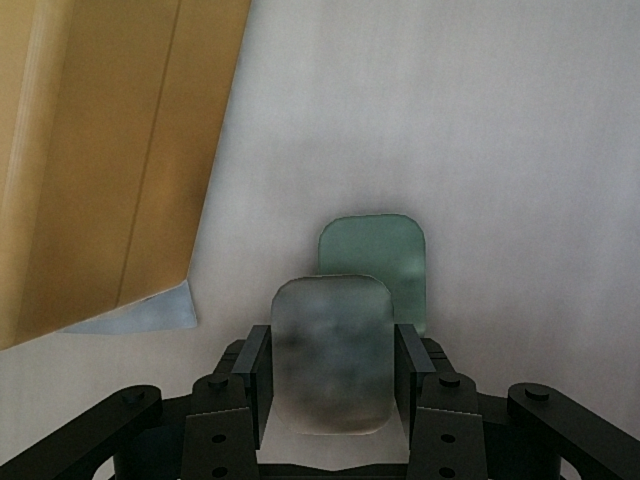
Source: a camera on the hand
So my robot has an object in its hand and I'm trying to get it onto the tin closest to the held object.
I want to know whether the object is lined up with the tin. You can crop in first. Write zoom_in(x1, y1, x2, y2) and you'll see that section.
zoom_in(200, 80, 580, 460)
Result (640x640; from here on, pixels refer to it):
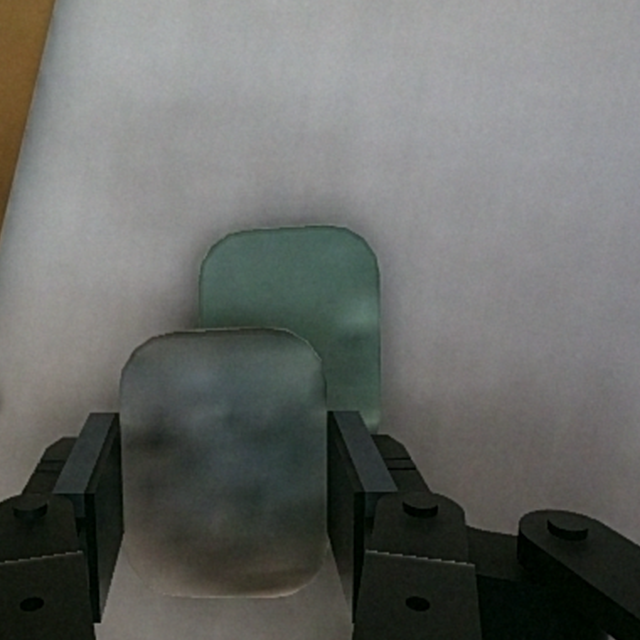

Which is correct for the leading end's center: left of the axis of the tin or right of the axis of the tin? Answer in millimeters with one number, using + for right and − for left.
-17.9

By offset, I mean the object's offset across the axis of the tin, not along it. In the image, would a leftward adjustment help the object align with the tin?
No

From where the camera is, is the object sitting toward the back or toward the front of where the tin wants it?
back
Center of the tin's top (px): (291, 349)
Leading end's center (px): (223, 461)
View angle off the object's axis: 22 deg
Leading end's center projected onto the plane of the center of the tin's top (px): (221, 424)
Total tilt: 1 deg
